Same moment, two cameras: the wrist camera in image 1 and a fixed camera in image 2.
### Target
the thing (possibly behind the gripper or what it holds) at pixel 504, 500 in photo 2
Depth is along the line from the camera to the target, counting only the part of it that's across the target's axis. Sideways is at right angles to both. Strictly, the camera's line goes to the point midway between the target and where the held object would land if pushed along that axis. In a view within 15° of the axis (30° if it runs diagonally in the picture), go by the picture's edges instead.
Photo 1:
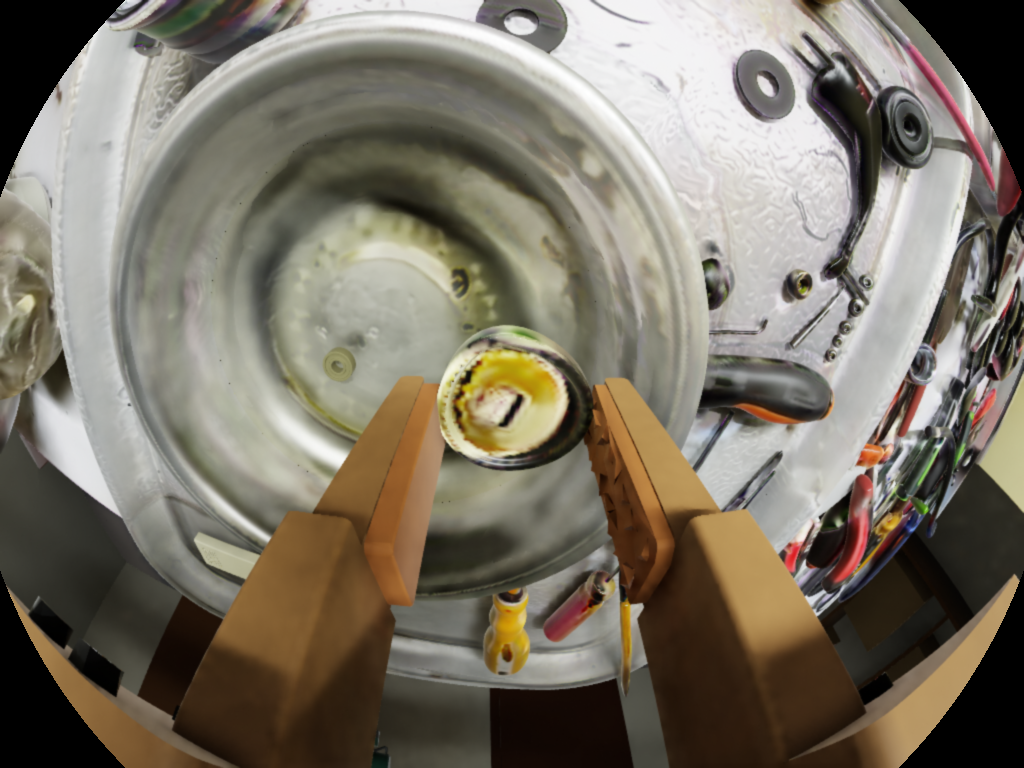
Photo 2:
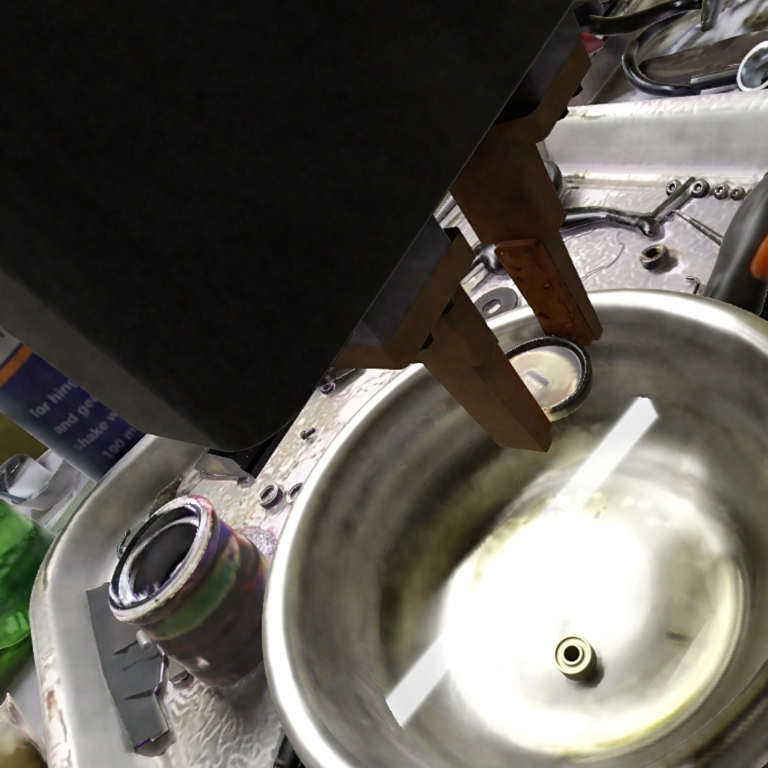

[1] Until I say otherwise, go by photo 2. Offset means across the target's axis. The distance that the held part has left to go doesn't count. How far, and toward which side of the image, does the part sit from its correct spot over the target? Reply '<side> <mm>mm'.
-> right 22.6mm

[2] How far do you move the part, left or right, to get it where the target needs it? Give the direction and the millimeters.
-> 22.6 mm left

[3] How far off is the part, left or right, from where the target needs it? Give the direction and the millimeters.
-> 22.6 mm right

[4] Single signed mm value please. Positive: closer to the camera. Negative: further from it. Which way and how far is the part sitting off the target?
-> -23.3

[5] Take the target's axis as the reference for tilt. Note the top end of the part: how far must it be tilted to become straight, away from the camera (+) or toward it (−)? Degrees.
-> 7.0°

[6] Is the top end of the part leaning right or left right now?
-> Right

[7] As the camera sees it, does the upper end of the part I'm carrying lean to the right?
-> Yes

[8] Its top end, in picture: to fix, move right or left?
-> left
